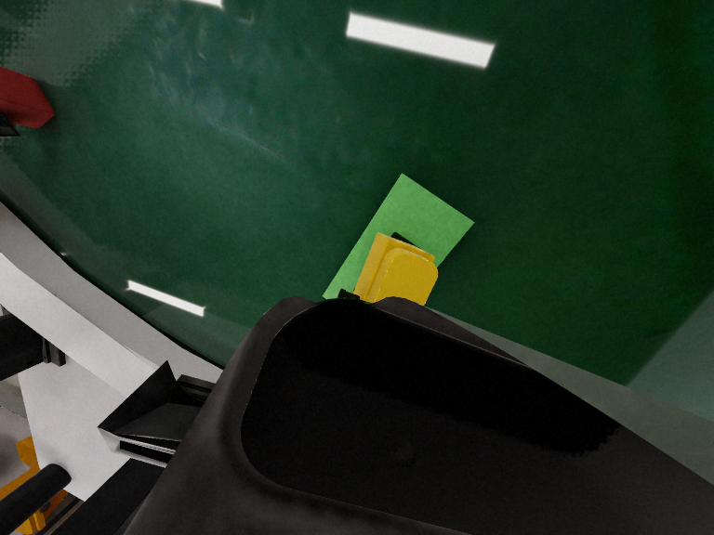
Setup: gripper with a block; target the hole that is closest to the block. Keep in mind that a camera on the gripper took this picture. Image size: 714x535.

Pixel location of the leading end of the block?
[380, 277]
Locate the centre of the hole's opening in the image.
[388, 276]
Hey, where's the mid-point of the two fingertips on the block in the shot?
[376, 312]
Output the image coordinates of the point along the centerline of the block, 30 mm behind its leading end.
[388, 291]
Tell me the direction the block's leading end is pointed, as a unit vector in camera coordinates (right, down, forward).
[-0.06, -0.26, 0.96]
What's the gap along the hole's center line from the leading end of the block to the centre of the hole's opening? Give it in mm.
Hard to tell from this far: probably 1 to 20 mm. A closer look would settle it.
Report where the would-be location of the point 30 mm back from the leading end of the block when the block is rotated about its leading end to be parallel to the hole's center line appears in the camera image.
[377, 291]
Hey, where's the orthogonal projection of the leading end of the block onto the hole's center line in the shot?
[387, 282]
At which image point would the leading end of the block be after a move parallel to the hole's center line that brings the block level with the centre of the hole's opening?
[381, 272]
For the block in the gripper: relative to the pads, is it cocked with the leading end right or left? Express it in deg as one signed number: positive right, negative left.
-1
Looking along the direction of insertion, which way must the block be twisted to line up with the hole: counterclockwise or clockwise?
clockwise
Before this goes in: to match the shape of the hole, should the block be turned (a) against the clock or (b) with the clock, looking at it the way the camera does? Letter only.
b
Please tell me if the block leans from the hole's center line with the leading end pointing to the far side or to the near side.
far side
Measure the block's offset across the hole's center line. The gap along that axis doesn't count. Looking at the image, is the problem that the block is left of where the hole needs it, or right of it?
It's left of it.
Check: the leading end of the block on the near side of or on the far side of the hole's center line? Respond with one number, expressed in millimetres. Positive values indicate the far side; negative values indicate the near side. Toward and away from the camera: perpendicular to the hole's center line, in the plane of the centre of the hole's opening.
-3
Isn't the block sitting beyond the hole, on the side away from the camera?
No
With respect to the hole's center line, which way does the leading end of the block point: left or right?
left
